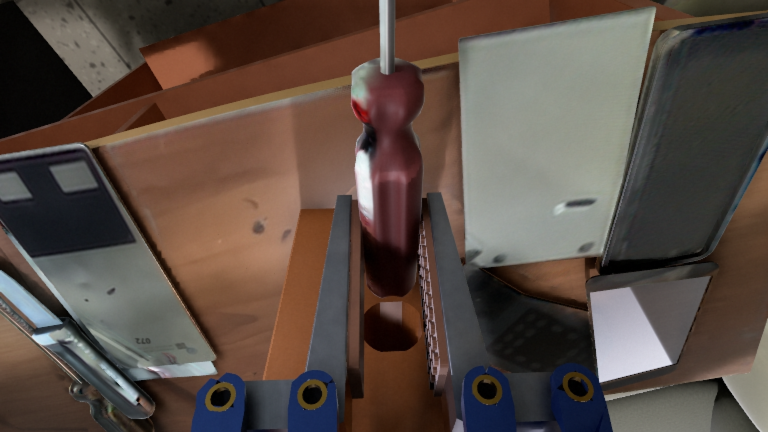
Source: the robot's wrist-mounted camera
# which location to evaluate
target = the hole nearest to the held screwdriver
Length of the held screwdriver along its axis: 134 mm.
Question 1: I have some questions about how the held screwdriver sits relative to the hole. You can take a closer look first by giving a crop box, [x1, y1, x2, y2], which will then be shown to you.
[210, 30, 570, 390]
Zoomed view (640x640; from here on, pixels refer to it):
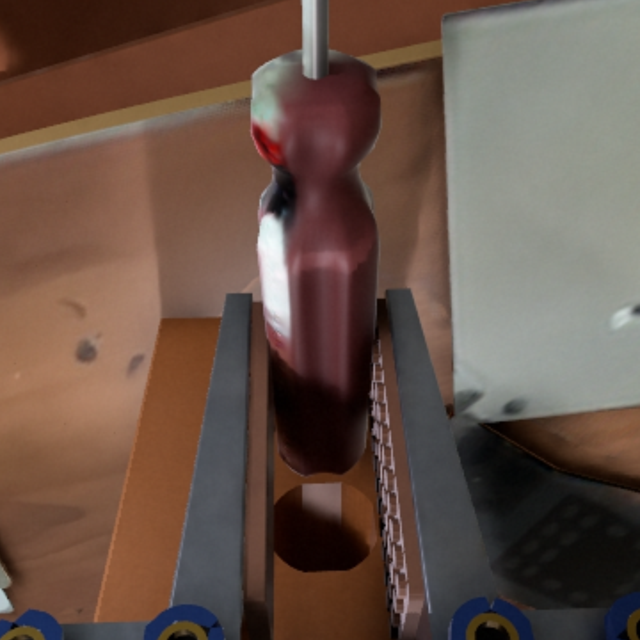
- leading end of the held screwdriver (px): x=321, y=441
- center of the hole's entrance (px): x=324, y=524
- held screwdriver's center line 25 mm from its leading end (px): x=321, y=364
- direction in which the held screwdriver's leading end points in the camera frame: [0.02, 0.66, 0.75]
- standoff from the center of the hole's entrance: 11.4 mm
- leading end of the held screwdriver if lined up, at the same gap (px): x=324, y=486
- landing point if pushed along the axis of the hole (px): x=321, y=479
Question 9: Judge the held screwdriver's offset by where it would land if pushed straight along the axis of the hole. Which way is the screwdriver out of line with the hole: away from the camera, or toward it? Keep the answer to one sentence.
It is out of line away from the camera.
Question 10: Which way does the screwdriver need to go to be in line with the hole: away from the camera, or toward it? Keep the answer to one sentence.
It needs to go toward the camera.
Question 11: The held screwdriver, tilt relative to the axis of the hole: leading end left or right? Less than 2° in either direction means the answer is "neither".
neither
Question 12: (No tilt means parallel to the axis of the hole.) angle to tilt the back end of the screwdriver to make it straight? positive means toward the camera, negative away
-11.7°
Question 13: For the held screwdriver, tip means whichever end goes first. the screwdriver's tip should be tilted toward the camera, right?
yes
